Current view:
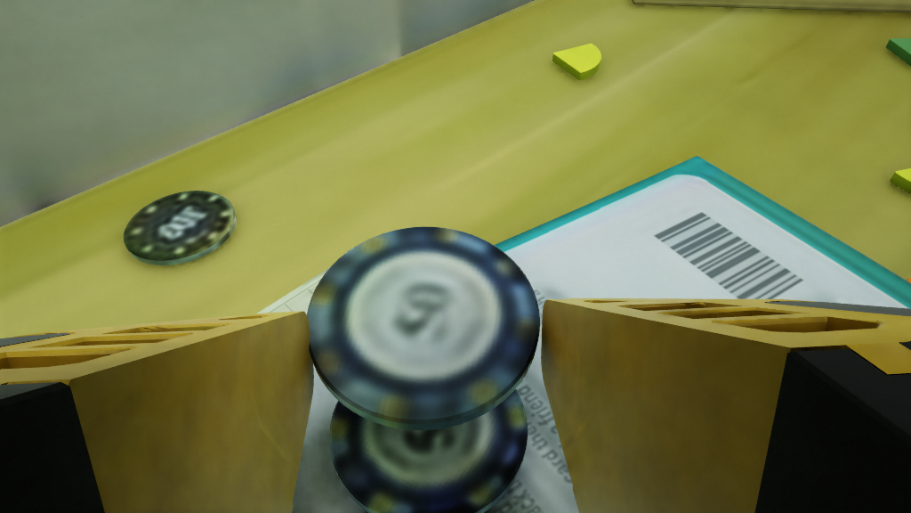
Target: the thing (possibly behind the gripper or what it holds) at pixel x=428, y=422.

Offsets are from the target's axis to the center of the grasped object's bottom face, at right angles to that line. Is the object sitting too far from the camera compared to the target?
Yes
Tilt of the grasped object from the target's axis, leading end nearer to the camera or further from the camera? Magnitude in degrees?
further, 7 degrees
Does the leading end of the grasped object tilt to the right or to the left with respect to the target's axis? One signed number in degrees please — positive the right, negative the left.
-1
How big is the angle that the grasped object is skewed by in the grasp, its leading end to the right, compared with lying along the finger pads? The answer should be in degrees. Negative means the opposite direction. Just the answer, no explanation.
1
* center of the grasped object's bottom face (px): (424, 322)
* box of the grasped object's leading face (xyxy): [308, 236, 538, 431]
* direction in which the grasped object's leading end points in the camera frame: [-0.01, 0.63, 0.78]
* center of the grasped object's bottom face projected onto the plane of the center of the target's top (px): (430, 404)
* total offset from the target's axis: 4 mm
